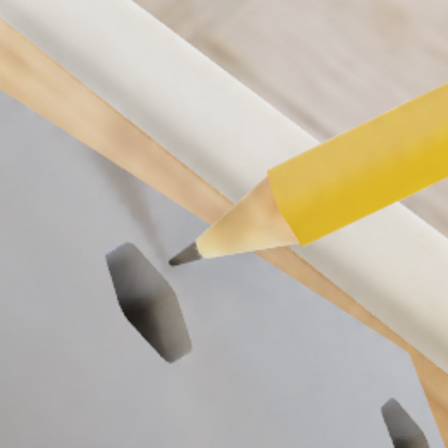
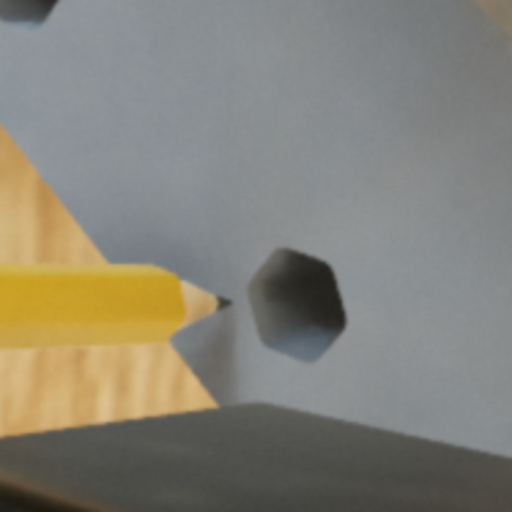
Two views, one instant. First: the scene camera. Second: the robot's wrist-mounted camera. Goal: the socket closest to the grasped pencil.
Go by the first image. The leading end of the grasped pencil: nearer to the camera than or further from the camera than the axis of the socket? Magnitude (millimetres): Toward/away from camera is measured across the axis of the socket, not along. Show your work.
The first image: leading end at x=169, y=263, socket at x=149, y=301
The second image: leading end at x=230, y=302, socket at x=295, y=305
Let g be the gap along the axis, d the offset away from the first image's camera, and s the offset downward in the first image
s ≈ -1.9 mm
In the first image it looks 3.1 mm out along the axis: 0.93 g + 0.37 d = 3.1
In the second image it looks 6.6 mm out along the axis: 0.56 g + 0.75 d - 0.35 s = 6.6
Solving: g = 0.3 mm, d = 7.7 mm
Final answer: further, 7.7 mm

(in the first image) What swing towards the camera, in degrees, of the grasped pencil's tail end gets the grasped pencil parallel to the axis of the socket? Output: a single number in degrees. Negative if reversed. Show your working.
If it were straight, the grasped pencil would be seen about 69° from end-on
It's seen about 73° from end-on
Its tail end leans 73 - 69 = 4° further from the camera, so its leading end points nearer to the camera
Final answer: 4

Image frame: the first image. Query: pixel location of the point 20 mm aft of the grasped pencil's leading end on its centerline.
x=372, y=165

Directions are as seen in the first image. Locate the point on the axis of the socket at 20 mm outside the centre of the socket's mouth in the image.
x=349, y=182

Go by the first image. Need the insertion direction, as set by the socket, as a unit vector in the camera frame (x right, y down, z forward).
[-0.84, 0.51, 0.21]

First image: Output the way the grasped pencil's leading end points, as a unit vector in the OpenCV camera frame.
[-0.89, 0.44, 0.14]

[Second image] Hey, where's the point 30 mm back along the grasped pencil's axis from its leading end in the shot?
x=24, y=306

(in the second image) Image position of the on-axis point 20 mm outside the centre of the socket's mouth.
x=174, y=330

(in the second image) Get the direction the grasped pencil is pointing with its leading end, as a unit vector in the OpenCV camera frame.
[0.71, 0.07, 0.70]

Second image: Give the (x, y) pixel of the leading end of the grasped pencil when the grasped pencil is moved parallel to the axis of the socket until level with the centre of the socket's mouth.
x=231, y=302

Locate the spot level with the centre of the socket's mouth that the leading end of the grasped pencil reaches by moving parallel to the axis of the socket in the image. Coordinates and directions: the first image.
x=167, y=265

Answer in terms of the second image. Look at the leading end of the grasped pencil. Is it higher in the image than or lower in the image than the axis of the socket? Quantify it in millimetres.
higher, 1.5 mm
